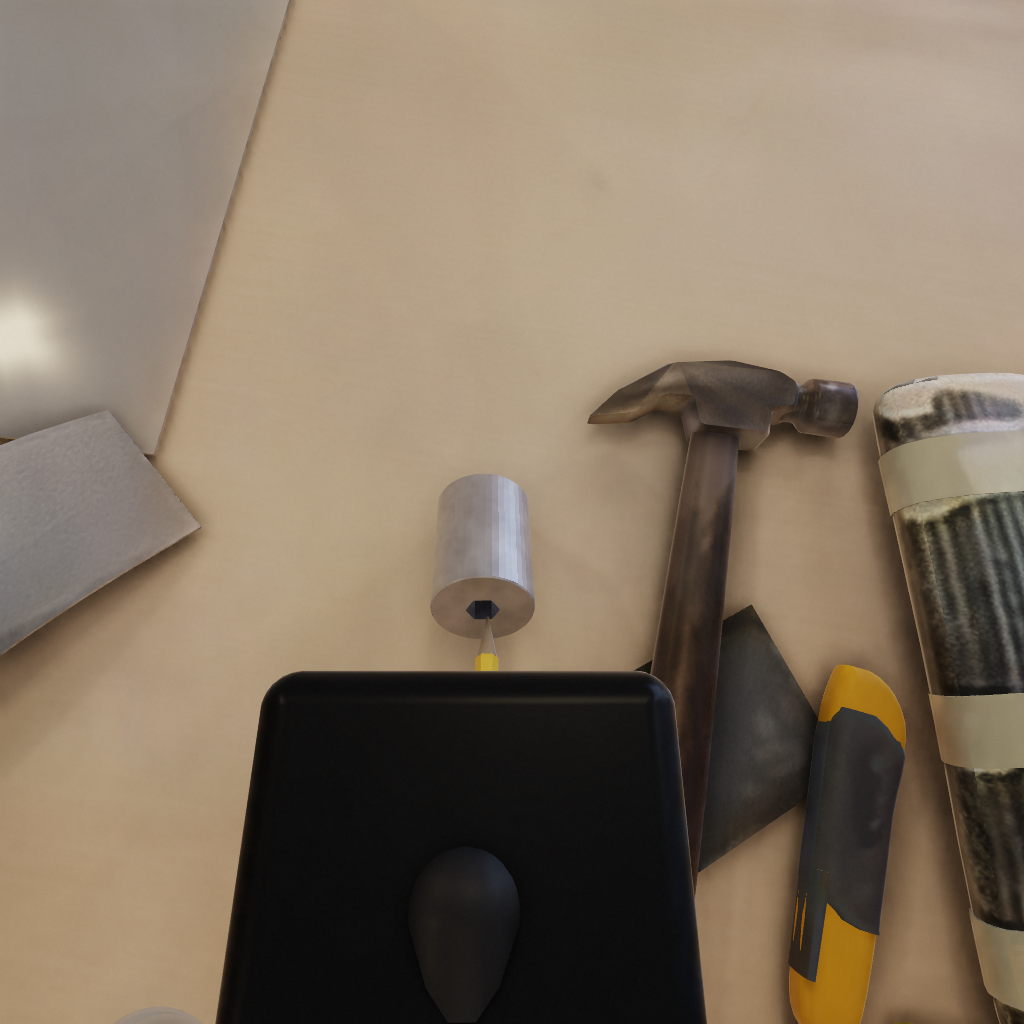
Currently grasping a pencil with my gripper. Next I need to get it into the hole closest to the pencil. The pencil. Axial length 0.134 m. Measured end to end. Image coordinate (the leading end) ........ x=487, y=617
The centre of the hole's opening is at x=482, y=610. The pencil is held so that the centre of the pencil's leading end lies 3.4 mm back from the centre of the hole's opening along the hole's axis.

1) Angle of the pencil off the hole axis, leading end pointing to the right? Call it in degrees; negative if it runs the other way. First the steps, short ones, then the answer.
Leading end at x=487, y=617
10 mm back along its center line: x=487, y=642
If it were straight, that would be at x=487, y=640
The difference has a component of 0.3 px to the left
At about 2.91 px/mm, that's 0.3 / 2.91 = 0.1 mm
Its back end leans asin(0.1 / 10) = 1° that way, so its leading end points to the right
=> +1

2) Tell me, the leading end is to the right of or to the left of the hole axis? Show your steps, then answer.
Leading end at x=487, y=617, hole at x=482, y=610
Gap along the axis ≈ 3.4 mm
Pushed straight in, it lands at x=487, y=609
Its miss has a component of 4.7 px to the right
Scale that way ≈ 2.79 px/mm
Offset = 4.7 / 2.79 = 1.7 mm
=> right
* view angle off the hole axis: 54°
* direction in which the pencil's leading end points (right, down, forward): [-0.01, -0.77, 0.64]
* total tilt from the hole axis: 5°
